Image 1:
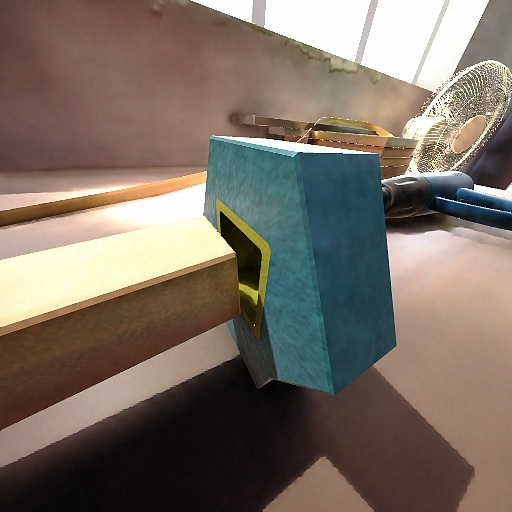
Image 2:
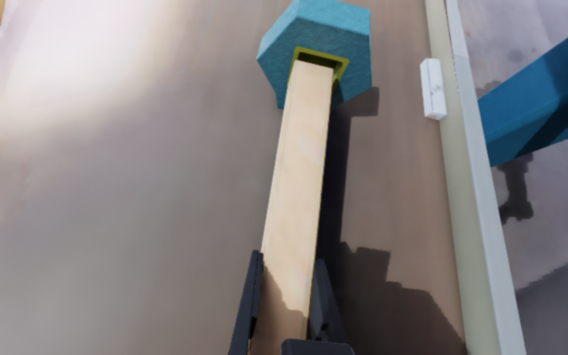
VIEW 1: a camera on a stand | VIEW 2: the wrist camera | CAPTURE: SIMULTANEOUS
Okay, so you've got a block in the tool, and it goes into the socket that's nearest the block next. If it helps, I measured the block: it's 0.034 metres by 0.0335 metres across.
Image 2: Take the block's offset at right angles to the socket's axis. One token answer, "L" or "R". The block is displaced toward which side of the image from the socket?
L
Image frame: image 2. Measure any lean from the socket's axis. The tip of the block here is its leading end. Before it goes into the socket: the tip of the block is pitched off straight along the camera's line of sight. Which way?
Toward the lens
